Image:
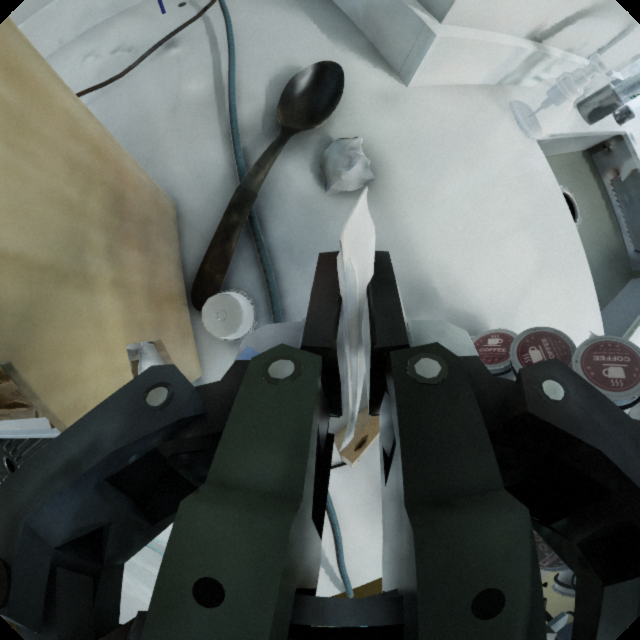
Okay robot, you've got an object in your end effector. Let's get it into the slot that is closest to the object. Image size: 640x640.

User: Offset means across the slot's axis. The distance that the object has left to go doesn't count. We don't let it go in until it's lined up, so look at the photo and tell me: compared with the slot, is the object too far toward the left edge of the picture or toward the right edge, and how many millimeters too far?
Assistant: Toward the left edge, 11.7 mm
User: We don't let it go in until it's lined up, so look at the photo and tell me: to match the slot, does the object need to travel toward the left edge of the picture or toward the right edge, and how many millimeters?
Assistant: Toward the right edge, 11.7 mm
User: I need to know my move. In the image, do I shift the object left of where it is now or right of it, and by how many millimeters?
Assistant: Right of it, 11.7 mm
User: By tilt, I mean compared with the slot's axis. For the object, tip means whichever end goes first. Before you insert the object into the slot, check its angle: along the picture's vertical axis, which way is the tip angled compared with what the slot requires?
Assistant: Up
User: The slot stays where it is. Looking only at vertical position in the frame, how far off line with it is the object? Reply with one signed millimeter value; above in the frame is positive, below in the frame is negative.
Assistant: -1.4 mm
